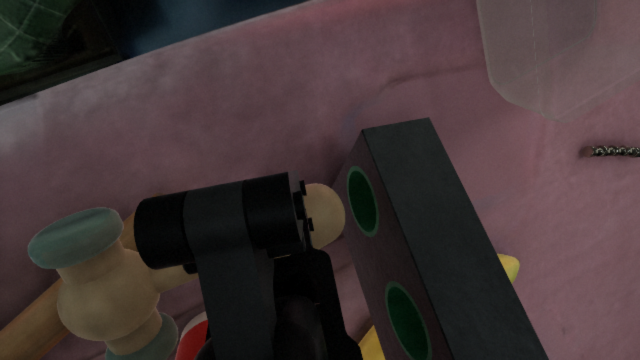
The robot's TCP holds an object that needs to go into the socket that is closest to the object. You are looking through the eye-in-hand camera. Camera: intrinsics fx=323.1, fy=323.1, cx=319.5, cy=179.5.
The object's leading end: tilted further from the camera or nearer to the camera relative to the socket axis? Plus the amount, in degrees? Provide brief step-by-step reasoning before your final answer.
If it were straight, the object would be seen about 72° from end-on
It's seen about 71° from end-on
Its tail end leans 72 - 71 = 1° nearer to the camera, so its leading end points further from the camera
=> further, 1°
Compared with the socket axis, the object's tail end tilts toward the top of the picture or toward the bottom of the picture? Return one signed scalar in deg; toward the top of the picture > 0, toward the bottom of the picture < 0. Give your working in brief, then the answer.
Leading end at (339, 205)
50 mm back along its center line: (248, 240)
If it were straight, that would be at (244, 228)
The difference has a component of 12.8 px toward the bottom of the picture
At about 2.07 px/mm, that's 12.8 / 2.07 = 6.2 mm
Its tail end leans asin(6.2 / 50) = 7° that way, so its leading end points toward the top of the picture
=> -7
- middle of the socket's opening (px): (361, 201)
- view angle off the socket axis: 68°
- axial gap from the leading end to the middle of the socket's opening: 12.5 mm
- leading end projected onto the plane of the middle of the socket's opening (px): (360, 200)
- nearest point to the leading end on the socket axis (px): (339, 206)
